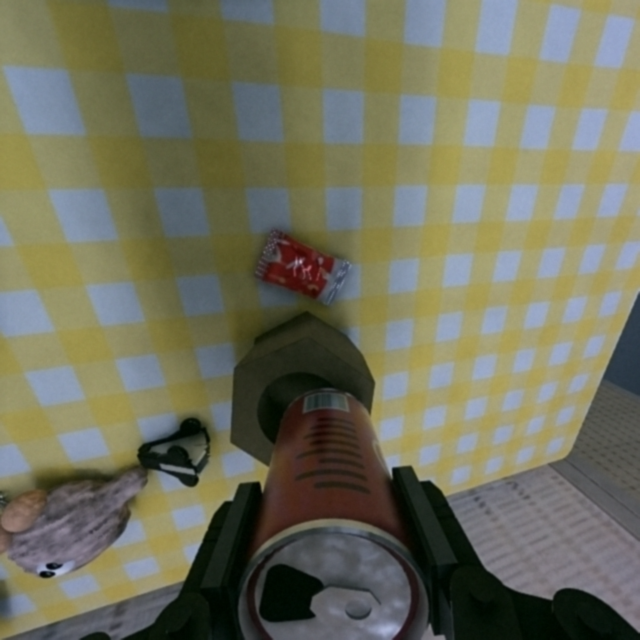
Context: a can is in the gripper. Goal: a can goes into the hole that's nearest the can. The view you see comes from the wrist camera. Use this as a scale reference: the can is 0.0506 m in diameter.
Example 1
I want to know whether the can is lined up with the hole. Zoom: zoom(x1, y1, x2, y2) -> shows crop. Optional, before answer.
zoom(120, 260, 500, 640)
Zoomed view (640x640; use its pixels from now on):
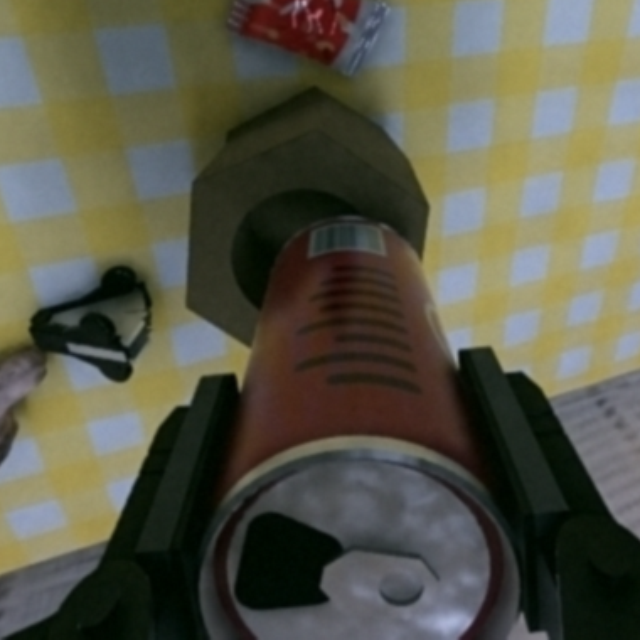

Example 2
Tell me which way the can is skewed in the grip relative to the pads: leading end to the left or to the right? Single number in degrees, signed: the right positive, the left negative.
0

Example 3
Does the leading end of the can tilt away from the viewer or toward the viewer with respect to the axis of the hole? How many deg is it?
1° away

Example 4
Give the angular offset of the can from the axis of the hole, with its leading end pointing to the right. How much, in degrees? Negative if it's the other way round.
-1
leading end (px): (347, 286)
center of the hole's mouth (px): (304, 259)
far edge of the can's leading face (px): (342, 355)
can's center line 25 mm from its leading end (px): (349, 336)
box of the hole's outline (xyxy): [231, 189, 378, 325]
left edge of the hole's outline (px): (230, 254)
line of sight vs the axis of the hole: 29°
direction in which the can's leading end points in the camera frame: [0.00, -0.17, 0.99]
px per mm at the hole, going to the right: 2.8
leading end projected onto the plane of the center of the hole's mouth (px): (347, 263)
